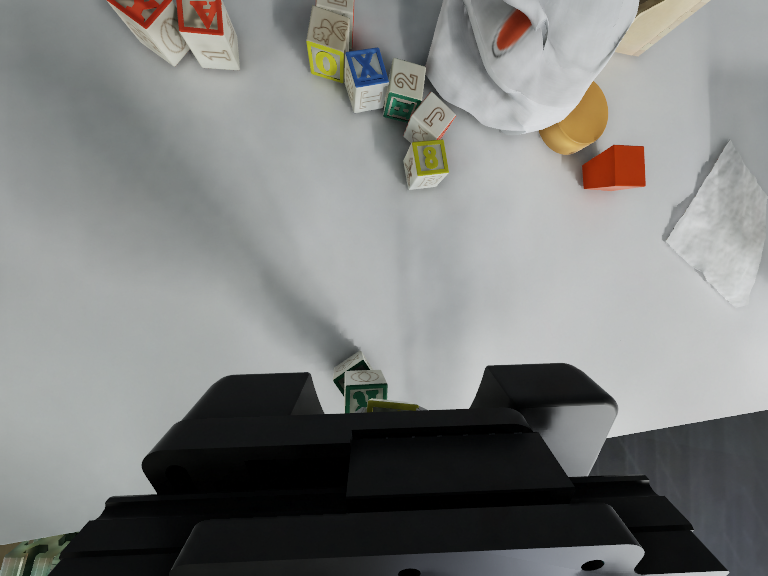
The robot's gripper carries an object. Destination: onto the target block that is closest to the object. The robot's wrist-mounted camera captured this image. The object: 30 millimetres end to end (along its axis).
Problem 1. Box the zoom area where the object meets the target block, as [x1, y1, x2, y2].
[300, 320, 450, 470]
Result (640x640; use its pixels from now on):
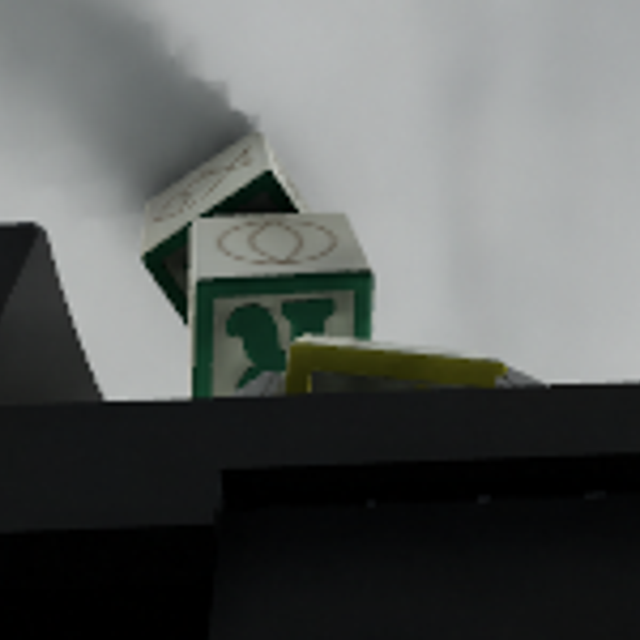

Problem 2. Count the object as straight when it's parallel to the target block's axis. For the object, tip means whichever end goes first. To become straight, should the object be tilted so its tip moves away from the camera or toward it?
It should be tilted so its tip moves toward the camera.

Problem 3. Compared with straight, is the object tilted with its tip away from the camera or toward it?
It's tilted with its tip away from the camera.

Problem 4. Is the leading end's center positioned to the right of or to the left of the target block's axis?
right

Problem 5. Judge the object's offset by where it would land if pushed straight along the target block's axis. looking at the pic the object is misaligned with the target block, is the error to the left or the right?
to the right

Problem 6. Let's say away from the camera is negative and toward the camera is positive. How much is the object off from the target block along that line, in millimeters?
-12 mm

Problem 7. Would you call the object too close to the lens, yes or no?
No

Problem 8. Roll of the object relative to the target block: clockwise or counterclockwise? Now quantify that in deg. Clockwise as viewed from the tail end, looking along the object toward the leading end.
6° clockwise

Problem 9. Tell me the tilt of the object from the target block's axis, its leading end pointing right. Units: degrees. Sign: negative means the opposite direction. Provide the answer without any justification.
3

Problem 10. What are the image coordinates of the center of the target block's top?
[284, 365]

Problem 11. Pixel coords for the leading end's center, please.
[384, 448]

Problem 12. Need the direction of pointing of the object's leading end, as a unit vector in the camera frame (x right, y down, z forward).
[0.00, 0.40, 0.92]

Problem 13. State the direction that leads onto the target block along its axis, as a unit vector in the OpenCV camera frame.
[-0.17, 0.00, 0.98]

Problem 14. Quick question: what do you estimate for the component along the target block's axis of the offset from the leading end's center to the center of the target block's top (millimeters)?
12
